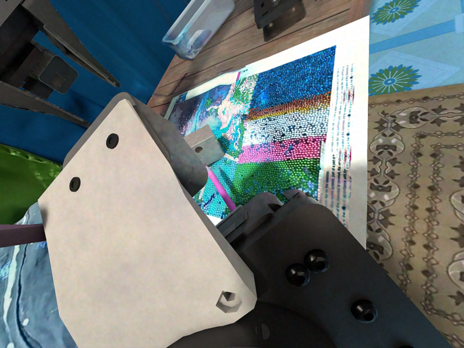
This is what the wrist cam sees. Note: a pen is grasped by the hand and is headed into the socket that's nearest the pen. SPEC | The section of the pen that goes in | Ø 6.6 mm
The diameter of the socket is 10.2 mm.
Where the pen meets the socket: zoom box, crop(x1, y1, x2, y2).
crop(170, 120, 270, 220)
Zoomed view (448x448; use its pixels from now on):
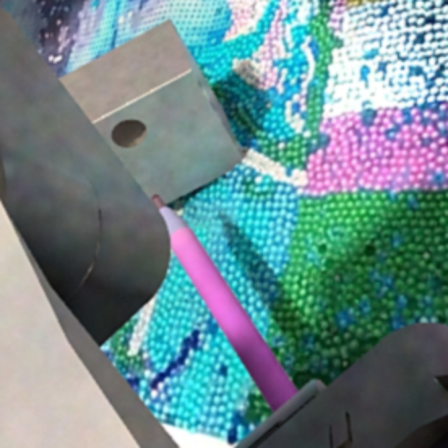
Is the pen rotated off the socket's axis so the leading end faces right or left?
Left
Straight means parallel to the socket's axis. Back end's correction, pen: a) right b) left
b
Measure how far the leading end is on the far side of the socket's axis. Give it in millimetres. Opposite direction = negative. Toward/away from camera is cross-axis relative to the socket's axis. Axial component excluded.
8.1
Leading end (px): [155, 197]
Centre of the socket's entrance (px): [129, 133]
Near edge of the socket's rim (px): [125, 120]
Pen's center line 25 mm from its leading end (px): [194, 259]
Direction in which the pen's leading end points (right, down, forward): [-0.50, -0.67, 0.55]
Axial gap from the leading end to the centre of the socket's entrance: 18.7 mm
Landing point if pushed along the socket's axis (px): [141, 152]
